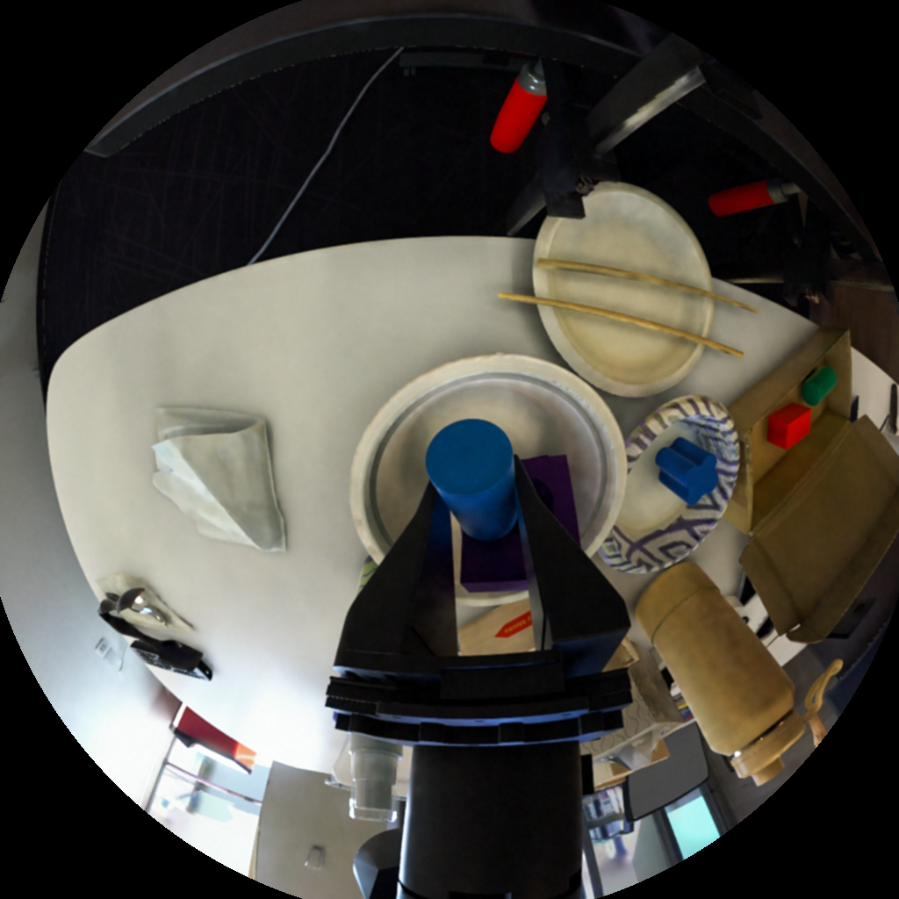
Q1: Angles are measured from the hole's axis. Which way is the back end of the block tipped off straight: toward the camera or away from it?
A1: The back end is tipped toward the camera.
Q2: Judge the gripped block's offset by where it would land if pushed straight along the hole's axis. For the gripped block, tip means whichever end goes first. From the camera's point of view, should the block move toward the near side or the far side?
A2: Toward the far side.
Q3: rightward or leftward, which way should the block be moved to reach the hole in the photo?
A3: rightward
